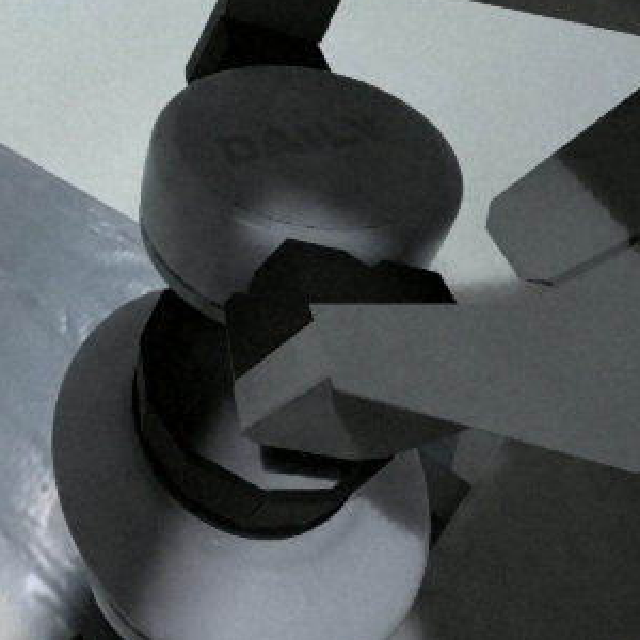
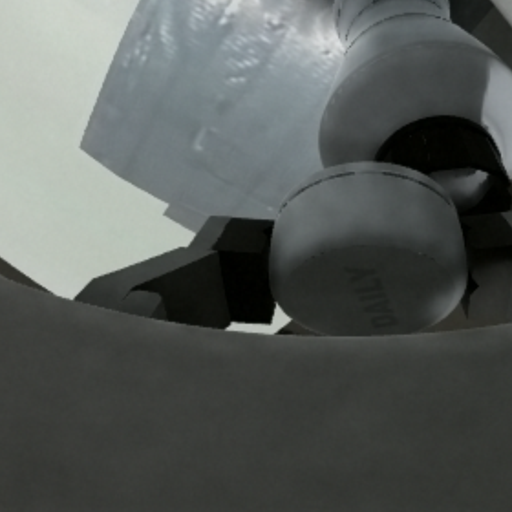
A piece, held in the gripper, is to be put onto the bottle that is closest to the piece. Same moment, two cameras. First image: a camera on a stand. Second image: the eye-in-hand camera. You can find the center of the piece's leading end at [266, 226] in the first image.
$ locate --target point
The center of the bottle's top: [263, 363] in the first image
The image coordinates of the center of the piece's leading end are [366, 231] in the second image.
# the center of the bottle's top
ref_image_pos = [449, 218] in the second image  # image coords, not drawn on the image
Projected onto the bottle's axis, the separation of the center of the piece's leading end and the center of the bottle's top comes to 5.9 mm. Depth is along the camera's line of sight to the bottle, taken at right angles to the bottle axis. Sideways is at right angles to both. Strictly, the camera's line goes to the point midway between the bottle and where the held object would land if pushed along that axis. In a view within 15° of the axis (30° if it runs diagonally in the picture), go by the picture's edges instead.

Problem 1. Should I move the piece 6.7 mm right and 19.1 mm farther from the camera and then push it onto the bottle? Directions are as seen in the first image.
No. That move goes the wrong way. Shift the piece 6.7 mm right and 19.1 mm closer to the camera. Then slide it straight on.
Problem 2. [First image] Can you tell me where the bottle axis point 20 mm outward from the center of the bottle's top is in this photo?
[303, 286]
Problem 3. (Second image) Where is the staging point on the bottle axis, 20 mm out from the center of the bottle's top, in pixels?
[466, 282]
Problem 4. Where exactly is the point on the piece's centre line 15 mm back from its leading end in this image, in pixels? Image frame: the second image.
[368, 284]
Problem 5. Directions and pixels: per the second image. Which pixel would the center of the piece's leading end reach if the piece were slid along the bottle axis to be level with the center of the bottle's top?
[365, 213]
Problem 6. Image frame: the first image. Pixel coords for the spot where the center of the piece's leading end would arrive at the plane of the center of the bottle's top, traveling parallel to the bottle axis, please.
[258, 248]
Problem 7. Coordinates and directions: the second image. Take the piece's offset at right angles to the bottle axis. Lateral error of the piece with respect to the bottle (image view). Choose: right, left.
Left
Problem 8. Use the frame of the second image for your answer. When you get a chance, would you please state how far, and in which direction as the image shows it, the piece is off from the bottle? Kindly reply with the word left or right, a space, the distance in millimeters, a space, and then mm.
left 19.2 mm
